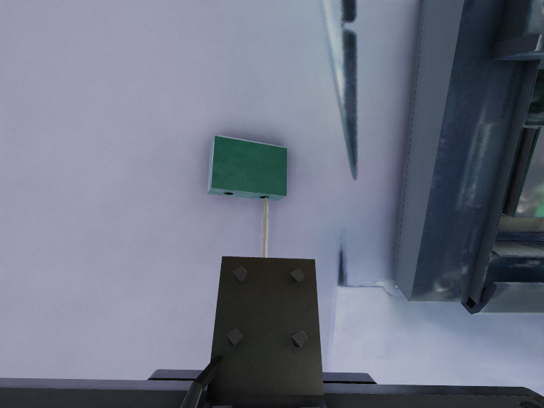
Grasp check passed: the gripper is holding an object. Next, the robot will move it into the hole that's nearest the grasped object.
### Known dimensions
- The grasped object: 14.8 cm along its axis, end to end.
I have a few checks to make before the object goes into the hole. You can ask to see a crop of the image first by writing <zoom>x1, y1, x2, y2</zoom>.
<zoom>230, 160, 330, 260</zoom>
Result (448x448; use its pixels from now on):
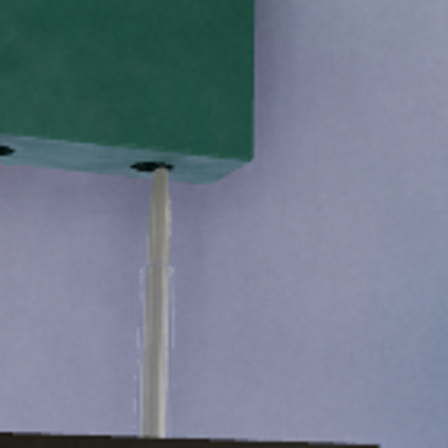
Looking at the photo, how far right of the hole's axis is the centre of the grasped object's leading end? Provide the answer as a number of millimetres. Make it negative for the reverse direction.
+1
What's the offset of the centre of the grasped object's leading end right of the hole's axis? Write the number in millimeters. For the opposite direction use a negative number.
+1
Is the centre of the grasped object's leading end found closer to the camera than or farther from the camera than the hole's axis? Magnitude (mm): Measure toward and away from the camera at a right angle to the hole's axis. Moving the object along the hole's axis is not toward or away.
2 mm closer
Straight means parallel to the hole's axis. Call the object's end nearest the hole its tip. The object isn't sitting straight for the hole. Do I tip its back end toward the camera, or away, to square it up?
Away
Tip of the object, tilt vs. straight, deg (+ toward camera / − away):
-12.6°
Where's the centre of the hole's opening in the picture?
[152, 167]
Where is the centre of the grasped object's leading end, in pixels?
[161, 170]
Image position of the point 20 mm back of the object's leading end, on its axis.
[156, 298]
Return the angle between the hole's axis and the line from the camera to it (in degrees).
76.4
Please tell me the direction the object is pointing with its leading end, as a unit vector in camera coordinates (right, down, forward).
[0.02, -0.91, 0.42]
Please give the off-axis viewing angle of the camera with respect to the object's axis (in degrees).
63.9
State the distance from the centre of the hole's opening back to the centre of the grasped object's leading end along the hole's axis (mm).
1
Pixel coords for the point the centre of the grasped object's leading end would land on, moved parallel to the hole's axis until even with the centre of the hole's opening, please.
[161, 164]
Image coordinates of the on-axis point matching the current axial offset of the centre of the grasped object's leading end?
[152, 173]
